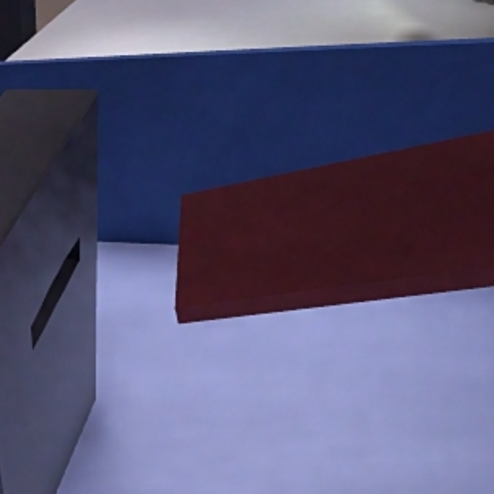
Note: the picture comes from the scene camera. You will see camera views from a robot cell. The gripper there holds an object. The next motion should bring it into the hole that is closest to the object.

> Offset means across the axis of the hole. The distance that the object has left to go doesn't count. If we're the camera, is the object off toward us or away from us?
toward us
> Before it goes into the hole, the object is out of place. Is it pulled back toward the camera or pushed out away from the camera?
Pulled back
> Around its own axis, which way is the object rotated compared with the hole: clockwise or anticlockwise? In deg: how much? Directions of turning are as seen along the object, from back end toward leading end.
anticlockwise, 10.0°
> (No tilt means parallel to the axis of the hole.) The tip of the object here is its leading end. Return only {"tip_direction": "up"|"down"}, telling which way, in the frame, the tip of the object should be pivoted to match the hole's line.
{"tip_direction": "up"}
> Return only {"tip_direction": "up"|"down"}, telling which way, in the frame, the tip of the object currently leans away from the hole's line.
{"tip_direction": "down"}
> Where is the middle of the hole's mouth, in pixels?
(57, 288)
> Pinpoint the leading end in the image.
(179, 256)
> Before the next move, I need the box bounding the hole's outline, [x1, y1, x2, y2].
[31, 236, 80, 350]
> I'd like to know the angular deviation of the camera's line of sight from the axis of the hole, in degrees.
74.3°
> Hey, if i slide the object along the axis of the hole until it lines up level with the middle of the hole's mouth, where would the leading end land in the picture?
(57, 245)
